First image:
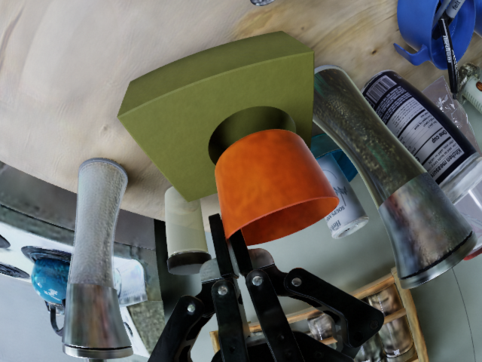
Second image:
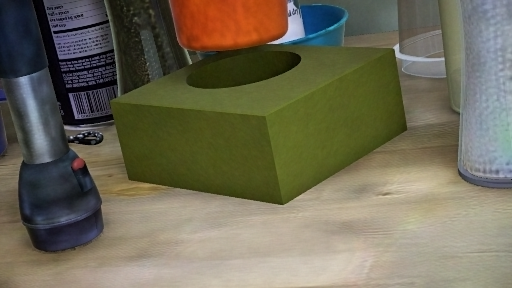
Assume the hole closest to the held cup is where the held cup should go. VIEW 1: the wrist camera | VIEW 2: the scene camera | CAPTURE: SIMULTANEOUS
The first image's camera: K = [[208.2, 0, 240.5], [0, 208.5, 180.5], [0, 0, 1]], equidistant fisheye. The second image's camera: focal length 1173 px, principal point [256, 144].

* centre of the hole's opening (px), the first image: [254, 144]
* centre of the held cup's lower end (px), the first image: [259, 158]
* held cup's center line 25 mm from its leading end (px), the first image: [271, 189]
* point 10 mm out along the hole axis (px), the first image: [257, 153]
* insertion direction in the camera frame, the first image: [-0.24, -0.79, 0.57]
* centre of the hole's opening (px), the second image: [243, 69]
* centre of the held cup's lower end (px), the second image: [234, 42]
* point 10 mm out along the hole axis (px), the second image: [240, 53]
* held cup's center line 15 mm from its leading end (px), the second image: [231, 17]
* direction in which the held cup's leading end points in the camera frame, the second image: [0.12, 0.96, 0.24]
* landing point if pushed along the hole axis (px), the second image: [240, 71]
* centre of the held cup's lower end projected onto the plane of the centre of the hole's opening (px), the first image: [252, 141]
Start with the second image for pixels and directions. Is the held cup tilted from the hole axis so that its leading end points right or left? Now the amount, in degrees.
4° left
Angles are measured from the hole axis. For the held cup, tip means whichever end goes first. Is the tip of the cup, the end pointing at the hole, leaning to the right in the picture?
No
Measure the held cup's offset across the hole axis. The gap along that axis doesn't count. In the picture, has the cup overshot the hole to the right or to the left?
It has overshot to the left.
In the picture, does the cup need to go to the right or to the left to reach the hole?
It needs to go to the right.
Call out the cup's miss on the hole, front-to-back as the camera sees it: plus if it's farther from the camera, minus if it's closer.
-2.9 mm
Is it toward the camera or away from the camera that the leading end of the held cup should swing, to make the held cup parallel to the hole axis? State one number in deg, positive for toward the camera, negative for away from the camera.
-5
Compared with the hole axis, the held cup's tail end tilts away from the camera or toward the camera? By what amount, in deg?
5° away
